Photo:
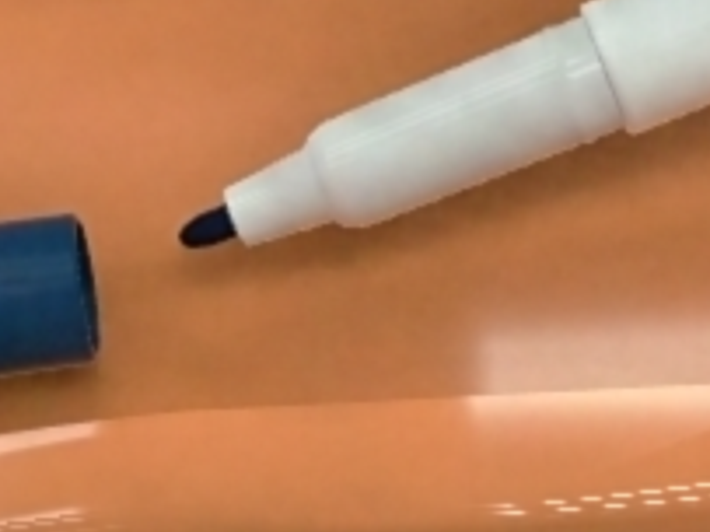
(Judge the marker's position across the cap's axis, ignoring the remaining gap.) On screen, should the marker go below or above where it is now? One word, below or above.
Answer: below

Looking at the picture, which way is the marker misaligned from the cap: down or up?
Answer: Up

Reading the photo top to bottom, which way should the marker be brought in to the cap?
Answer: Toward the bottom

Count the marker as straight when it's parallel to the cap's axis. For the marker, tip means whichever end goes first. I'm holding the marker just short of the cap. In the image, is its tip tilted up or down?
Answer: Down

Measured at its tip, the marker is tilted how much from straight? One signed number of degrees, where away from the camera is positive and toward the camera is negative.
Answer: +7°
